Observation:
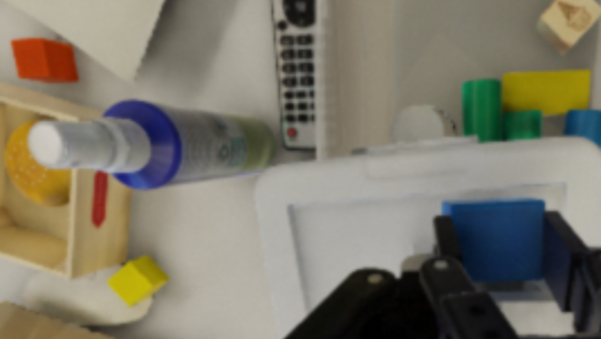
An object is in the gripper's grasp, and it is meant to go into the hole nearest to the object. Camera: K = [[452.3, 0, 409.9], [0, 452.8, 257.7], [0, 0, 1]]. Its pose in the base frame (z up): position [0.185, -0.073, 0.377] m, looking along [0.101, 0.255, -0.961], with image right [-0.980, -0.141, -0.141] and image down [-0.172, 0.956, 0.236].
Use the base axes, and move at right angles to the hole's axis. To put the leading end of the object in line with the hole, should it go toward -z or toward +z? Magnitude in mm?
Hard to tell from this view: probably between 4.0 mm -z and 9.0 mm +z. I'd look again from closer, or from another side.
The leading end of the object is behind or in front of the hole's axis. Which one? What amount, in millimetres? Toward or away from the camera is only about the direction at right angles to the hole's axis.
Hard to tell from this view: somewhere between 12.0 mm in front and 1.0 mm behind. I'd look again from closer, or from another side.
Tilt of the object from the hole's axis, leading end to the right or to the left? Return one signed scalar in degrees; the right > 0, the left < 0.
1
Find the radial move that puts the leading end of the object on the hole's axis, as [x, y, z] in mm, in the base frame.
[0.4, 0.1, -1.9]
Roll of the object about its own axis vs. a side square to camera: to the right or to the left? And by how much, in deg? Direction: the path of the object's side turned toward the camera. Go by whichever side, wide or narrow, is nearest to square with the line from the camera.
11° right
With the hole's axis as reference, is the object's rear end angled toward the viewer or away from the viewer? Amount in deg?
1° away
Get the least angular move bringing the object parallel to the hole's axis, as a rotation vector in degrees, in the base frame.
[-1, 0, -1]
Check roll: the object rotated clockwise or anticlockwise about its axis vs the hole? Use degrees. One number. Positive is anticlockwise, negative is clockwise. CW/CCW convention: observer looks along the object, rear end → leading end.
0
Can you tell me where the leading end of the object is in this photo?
(490, 276)
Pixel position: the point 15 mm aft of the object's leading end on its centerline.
(491, 238)
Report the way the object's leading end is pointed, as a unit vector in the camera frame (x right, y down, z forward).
[0.03, 0.98, 0.21]
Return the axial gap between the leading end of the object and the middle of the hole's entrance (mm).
3.9
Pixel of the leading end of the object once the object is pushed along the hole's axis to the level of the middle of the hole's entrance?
(490, 286)
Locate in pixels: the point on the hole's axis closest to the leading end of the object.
(489, 275)
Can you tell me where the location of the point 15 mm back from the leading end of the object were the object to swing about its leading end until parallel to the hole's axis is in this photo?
(492, 239)
